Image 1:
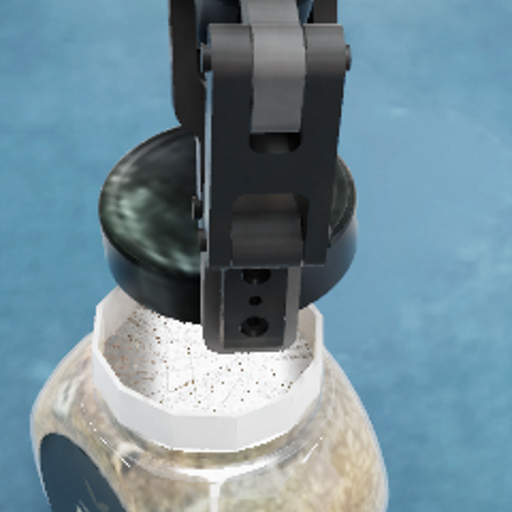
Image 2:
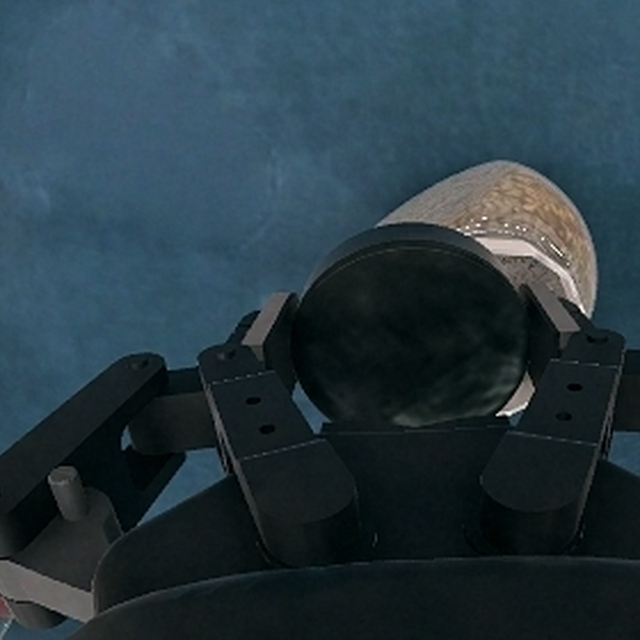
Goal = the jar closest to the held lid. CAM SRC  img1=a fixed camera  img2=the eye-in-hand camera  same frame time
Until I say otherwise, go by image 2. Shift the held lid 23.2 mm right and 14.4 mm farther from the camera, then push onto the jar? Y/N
No. Tilt the held lid's rear end 3° right and 5° closer to the camera, pivoting on its leading end. Then make that move, and slide it straight on.
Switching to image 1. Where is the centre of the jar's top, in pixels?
(208, 331)
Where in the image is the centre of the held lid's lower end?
(232, 240)
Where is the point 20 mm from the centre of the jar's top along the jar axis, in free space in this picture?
(209, 270)
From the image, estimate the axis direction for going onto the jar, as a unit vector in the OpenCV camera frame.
[-0.11, 0.66, 0.74]
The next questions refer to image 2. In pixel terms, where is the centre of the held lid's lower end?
(410, 328)
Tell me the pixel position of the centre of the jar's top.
(497, 338)
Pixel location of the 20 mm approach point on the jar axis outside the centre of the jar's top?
(512, 369)
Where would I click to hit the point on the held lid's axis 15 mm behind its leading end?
(411, 356)
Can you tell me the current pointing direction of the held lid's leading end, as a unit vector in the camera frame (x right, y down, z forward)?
[-0.01, -0.28, 0.96]
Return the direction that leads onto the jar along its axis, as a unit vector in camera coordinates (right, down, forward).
[-0.04, -0.18, 0.98]
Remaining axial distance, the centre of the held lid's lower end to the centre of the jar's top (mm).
5.8 mm
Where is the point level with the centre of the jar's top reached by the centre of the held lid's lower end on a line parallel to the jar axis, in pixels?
(409, 320)
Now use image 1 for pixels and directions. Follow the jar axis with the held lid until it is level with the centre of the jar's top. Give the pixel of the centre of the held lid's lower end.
(231, 257)
